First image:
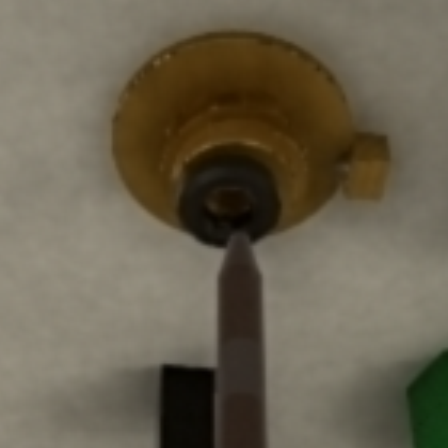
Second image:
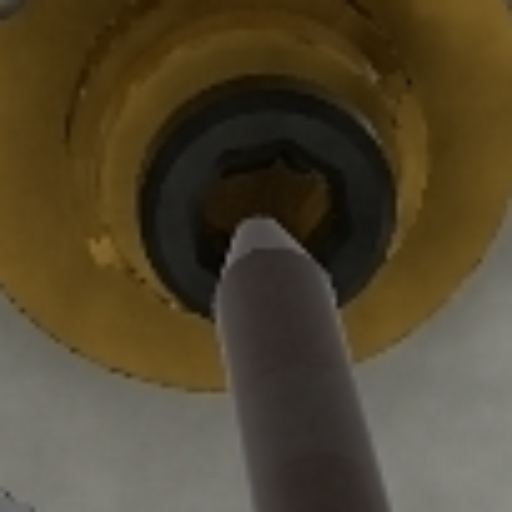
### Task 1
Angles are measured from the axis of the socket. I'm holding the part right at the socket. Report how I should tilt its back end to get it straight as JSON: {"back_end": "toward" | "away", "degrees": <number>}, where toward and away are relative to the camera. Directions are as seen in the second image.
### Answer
{"back_end": "toward", "degrees": 2}
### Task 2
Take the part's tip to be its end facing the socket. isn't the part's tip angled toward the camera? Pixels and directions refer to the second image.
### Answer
yes
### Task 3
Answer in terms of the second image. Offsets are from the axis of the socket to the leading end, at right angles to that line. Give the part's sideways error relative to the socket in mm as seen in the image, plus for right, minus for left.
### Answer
-1.0 mm
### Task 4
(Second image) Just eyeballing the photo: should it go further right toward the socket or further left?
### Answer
It should go further right.
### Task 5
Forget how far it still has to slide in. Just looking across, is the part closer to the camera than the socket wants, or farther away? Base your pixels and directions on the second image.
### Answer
closer
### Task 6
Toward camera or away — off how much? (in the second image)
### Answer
1.2 mm toward the camera.
